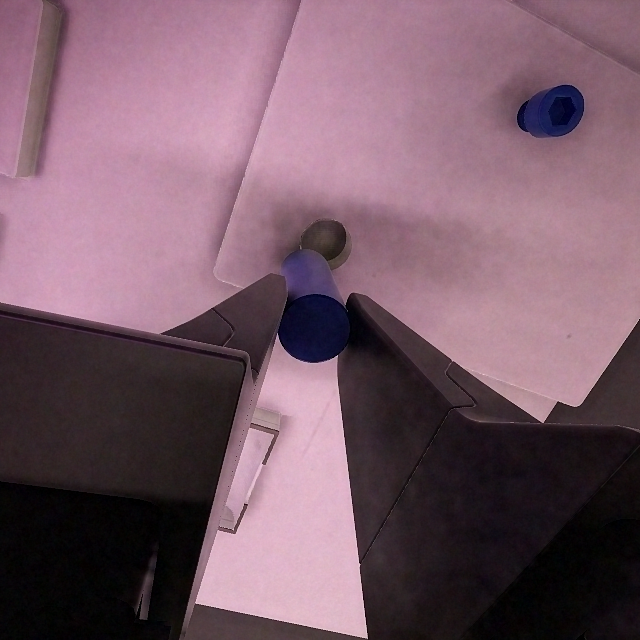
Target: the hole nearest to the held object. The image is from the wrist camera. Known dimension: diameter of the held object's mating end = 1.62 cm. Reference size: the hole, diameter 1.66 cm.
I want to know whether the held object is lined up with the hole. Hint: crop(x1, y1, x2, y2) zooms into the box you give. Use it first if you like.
crop(180, 160, 370, 350)
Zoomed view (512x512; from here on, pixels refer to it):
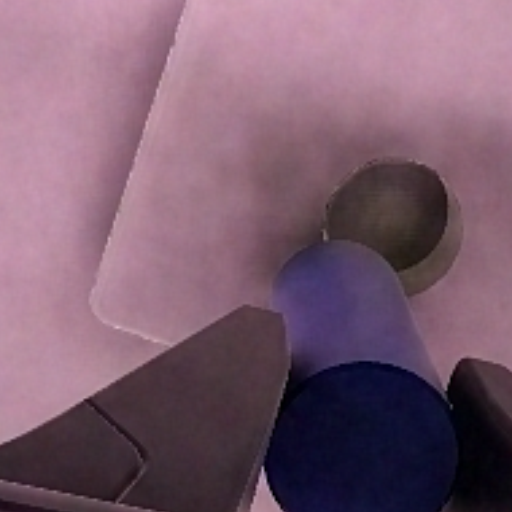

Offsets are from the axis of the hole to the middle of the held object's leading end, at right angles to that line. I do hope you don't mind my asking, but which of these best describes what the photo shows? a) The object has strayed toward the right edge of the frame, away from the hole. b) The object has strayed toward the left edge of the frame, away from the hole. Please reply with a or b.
b

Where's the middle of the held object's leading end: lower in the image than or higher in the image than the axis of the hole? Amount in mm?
8.6 mm lower

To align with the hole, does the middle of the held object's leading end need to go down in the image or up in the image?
Up

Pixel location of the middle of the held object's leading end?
[337, 305]

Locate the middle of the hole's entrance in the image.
[393, 229]

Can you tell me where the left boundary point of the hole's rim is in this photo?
[323, 230]

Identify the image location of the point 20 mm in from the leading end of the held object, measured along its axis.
[344, 351]

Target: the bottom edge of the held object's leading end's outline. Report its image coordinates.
[338, 369]

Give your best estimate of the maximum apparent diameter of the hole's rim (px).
141

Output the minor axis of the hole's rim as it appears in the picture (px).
136

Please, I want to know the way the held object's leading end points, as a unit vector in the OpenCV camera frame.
[-0.07, -0.35, 0.94]

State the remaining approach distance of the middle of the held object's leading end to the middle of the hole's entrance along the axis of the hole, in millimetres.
Unclear from nearly end-on: probably 0 to 4 mm. A look from the side would help.

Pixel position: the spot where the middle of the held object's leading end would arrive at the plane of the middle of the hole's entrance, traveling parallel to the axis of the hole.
[336, 300]
